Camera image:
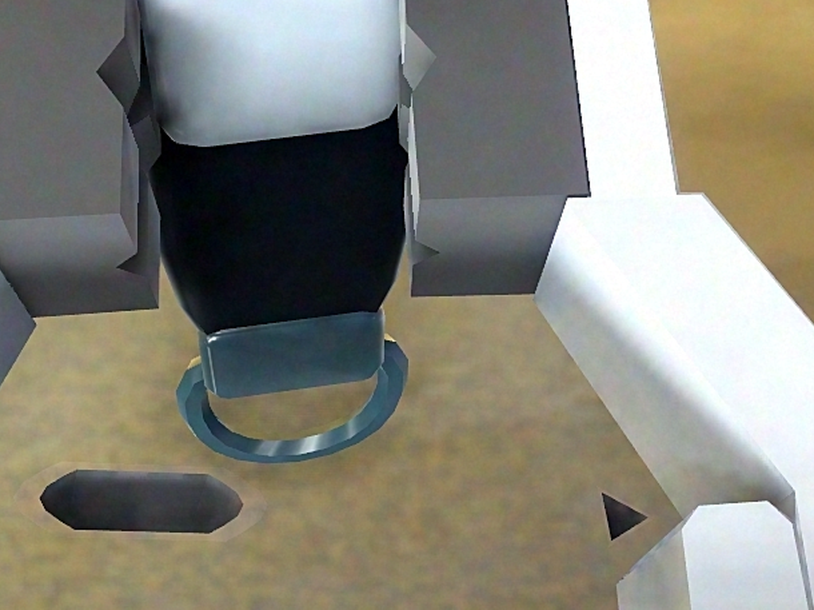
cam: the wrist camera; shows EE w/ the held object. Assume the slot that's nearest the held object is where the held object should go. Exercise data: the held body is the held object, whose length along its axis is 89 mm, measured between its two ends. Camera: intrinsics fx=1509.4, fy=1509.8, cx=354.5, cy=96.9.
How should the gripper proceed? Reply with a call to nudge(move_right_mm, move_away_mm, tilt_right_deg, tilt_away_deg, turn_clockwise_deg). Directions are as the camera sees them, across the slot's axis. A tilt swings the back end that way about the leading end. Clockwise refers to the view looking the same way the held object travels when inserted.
nudge(-13.4, 1.8, 12, 4, 0)
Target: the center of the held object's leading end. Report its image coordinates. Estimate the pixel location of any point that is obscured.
(297, 454)
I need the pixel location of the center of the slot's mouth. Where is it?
(143, 501)
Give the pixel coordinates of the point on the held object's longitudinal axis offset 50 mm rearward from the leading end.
(278, 112)
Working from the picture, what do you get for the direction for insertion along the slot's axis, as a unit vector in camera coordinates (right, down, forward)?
[-0.23, 0.66, 0.72]
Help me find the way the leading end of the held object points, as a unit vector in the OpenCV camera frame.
[0.00, 0.66, 0.75]
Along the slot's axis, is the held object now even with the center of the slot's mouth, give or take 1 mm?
No
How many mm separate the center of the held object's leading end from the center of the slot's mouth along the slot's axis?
21.9 mm
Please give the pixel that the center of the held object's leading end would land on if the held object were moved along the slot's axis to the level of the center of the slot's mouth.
(256, 555)
